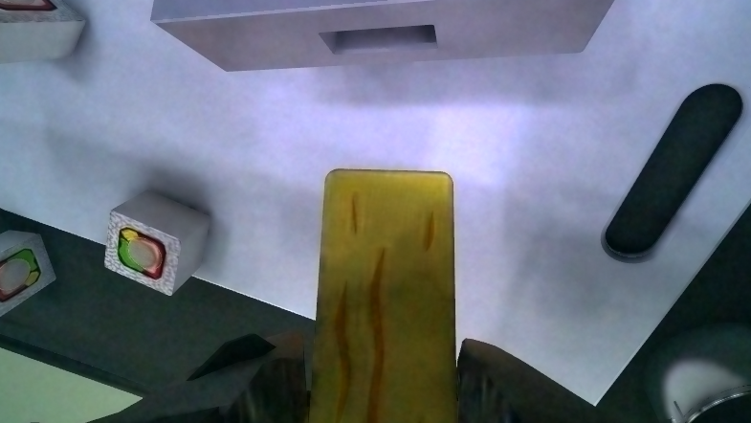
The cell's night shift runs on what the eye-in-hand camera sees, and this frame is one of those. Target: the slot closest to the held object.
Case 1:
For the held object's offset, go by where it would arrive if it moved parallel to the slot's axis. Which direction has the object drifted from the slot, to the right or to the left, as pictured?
It has drifted to the right.
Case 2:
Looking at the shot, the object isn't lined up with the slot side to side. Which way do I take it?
Left
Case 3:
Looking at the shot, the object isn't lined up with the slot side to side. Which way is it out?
Right
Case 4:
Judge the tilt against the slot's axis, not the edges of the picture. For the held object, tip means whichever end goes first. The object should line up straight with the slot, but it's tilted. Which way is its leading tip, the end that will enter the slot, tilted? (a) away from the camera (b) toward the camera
a
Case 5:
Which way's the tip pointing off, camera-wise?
Away from the camera.
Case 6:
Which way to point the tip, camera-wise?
Toward the camera.
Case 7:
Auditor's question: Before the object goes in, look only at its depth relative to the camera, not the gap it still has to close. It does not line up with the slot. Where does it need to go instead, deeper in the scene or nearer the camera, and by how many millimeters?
Deeper in the scene, 1.9 mm
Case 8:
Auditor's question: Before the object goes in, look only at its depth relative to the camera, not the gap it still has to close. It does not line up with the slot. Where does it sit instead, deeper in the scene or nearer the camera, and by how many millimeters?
Nearer the camera, 1.9 mm
